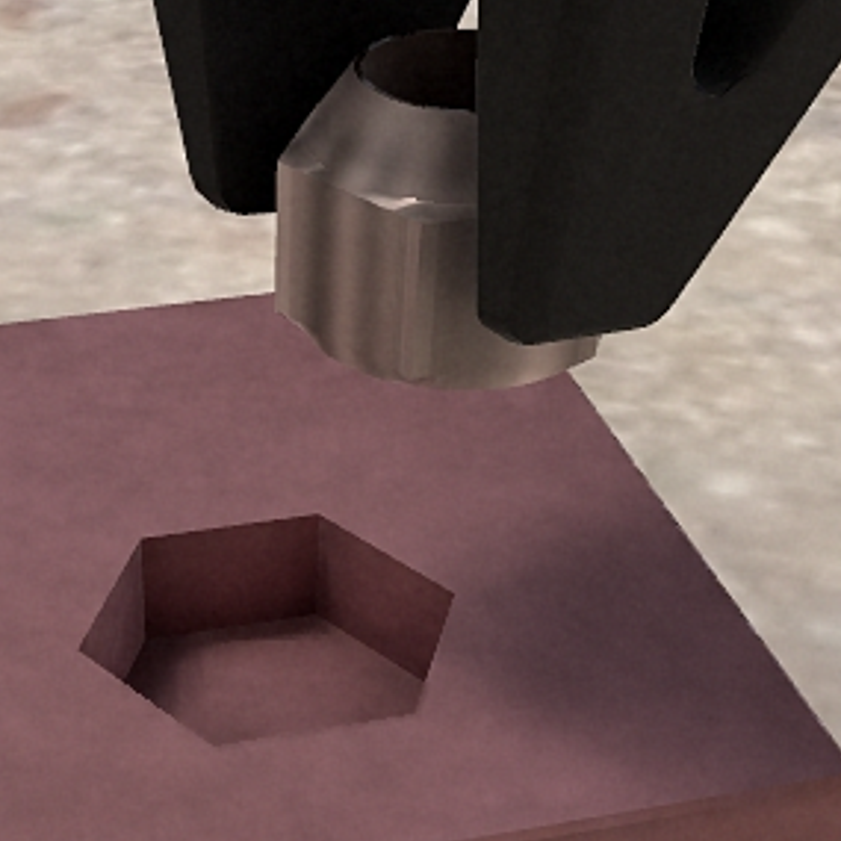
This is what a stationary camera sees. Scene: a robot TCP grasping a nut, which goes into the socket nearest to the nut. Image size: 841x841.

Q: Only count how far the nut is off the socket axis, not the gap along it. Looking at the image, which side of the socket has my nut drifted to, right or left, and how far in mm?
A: Right, 10.9 mm
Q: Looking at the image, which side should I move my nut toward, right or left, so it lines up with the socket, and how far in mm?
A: Left, 10.9 mm
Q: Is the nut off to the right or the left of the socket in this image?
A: The right
